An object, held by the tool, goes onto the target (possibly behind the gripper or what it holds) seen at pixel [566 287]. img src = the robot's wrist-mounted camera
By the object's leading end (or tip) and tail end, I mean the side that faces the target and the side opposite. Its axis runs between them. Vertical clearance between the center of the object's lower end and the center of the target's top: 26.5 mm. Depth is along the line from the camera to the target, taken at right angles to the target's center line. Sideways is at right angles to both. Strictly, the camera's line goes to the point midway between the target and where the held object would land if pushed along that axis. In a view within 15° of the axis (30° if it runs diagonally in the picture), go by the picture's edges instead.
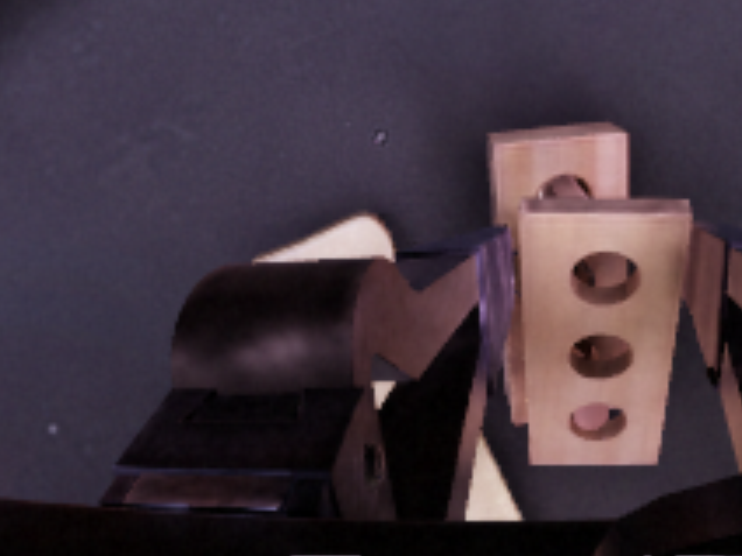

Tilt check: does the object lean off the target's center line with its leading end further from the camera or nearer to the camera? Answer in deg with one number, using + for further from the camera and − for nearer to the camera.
-11

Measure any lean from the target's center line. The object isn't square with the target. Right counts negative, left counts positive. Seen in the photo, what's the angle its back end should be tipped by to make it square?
-19°

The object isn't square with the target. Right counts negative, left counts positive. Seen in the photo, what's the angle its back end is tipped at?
19°
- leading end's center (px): (597, 341)
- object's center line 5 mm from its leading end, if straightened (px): (604, 352)
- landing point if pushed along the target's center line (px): (567, 289)
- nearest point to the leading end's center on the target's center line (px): (597, 339)
